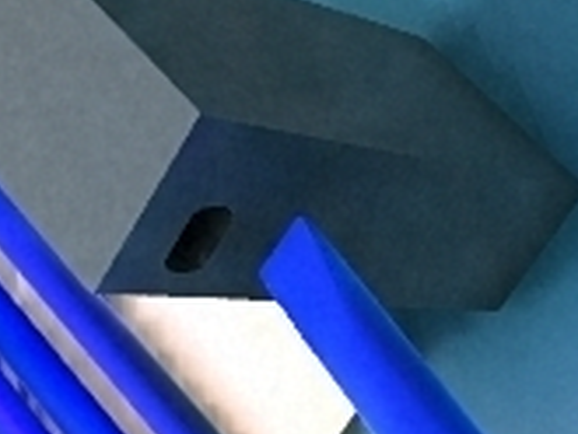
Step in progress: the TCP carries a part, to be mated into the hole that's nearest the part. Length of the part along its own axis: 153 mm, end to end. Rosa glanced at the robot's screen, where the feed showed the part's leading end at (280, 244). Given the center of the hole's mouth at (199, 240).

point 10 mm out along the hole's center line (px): (253, 300)

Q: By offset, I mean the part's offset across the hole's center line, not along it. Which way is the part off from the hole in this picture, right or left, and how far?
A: Right, 6.1 mm

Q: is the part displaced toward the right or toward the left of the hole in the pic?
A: toward the right

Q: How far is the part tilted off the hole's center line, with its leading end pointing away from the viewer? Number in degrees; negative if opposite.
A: 7

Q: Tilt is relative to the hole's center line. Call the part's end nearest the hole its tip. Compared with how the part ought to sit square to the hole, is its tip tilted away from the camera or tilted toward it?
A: Away from the camera
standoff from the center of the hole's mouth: 7.3 mm
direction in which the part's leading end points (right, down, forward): [-0.55, -0.68, 0.48]

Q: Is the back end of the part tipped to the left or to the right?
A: left

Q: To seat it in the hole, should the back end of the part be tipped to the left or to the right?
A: right
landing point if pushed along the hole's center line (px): (240, 201)

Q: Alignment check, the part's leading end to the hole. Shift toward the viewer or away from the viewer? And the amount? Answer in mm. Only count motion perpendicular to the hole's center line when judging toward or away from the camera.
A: away, 0.2 mm
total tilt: 8°
